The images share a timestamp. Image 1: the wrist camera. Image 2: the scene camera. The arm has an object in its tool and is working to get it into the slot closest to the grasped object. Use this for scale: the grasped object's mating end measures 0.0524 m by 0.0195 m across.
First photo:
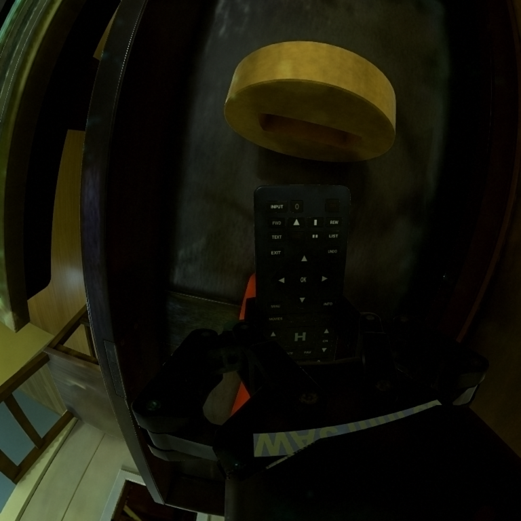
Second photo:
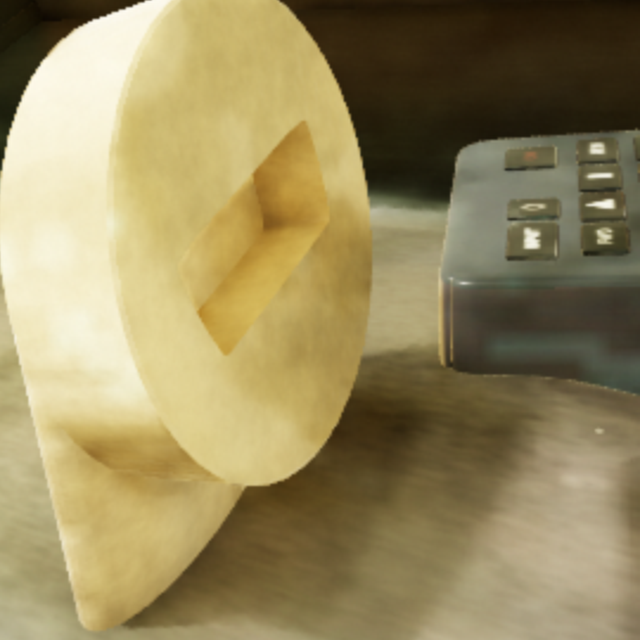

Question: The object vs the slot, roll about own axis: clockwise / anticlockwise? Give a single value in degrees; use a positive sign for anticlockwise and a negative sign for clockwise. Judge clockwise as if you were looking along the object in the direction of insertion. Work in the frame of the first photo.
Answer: -2.0
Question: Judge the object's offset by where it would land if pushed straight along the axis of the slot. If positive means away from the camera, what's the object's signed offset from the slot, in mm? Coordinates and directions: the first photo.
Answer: +9.2 mm
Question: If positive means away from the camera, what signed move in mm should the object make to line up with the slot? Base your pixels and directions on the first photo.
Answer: -9.2 mm
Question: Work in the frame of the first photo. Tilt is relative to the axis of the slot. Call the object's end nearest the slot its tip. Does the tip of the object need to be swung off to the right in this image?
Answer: Yes.
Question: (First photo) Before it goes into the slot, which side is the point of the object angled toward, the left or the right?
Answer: It's angled toward the left.
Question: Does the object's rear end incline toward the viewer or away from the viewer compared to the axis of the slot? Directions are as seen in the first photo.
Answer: away
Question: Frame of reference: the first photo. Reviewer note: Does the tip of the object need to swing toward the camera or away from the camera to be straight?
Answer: The tip needs to swing 13.1° away from the camera.
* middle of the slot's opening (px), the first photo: (308,131)
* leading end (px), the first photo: (301,184)
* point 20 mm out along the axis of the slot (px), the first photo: (302,164)
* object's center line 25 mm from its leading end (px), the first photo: (300,228)
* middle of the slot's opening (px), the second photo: (263,235)
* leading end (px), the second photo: (446,254)
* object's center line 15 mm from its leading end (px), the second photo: (556,250)
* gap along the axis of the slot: 28.6 mm
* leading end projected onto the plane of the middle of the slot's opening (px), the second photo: (282,270)
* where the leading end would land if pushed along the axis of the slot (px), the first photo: (308,138)
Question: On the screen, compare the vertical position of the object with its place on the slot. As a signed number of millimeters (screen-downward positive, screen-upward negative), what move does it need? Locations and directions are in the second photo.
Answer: -7.0 mm
